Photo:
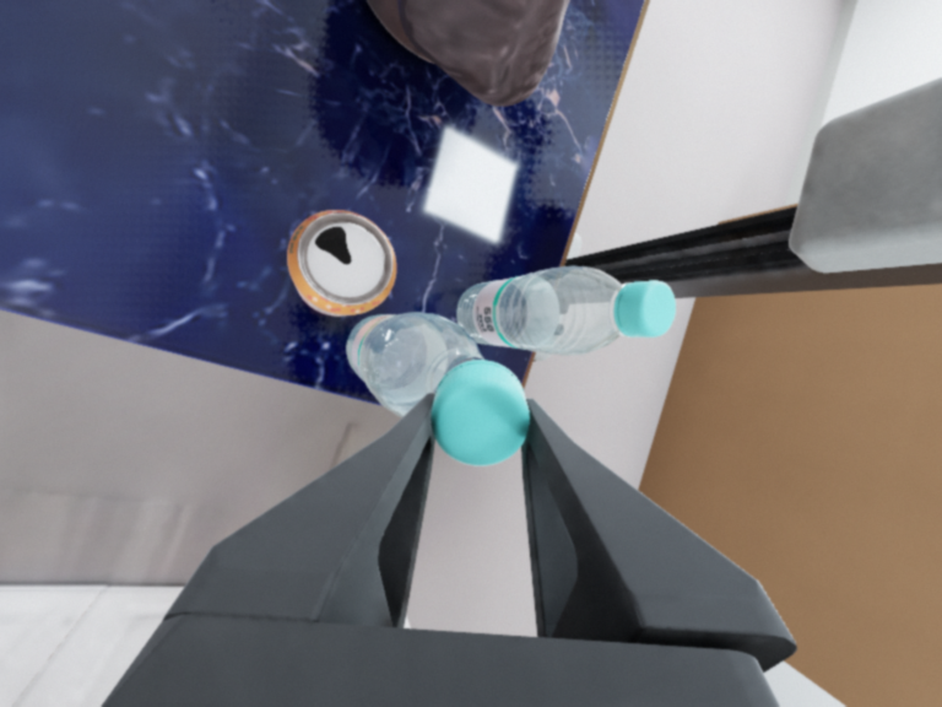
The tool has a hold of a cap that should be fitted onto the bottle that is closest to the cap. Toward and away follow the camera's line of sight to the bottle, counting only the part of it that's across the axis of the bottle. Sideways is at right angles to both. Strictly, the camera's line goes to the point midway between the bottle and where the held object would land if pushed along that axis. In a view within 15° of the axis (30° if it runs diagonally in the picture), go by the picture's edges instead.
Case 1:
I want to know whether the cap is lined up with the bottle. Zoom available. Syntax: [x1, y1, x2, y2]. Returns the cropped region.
[340, 300, 590, 550]
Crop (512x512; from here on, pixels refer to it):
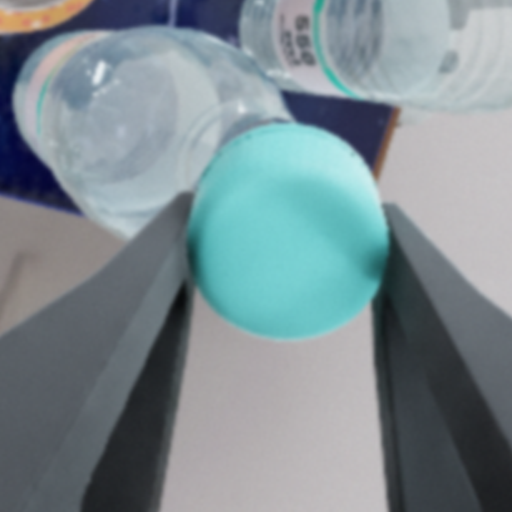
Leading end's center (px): (286, 210)
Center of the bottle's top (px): (246, 169)
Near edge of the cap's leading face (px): (208, 162)
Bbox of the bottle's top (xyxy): [177, 97, 310, 241]
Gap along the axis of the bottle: 34.6 mm
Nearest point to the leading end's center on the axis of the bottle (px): (326, 204)
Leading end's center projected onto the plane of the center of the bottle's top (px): (213, 174)
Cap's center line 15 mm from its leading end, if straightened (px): (331, 233)
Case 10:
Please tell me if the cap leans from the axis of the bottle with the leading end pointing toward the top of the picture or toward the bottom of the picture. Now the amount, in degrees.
Up, 21.1°
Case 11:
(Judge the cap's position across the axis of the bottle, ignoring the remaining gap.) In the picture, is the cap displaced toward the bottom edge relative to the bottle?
Yes
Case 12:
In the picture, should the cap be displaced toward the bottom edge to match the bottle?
No
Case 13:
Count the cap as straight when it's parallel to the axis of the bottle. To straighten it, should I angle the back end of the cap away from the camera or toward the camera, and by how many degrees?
Away from the camera, 19.3 degrees
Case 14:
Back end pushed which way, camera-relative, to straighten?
Away from the camera.
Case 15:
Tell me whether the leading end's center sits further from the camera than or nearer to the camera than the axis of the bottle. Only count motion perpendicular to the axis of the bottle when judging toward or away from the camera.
Nearer
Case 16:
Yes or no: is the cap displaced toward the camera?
Yes
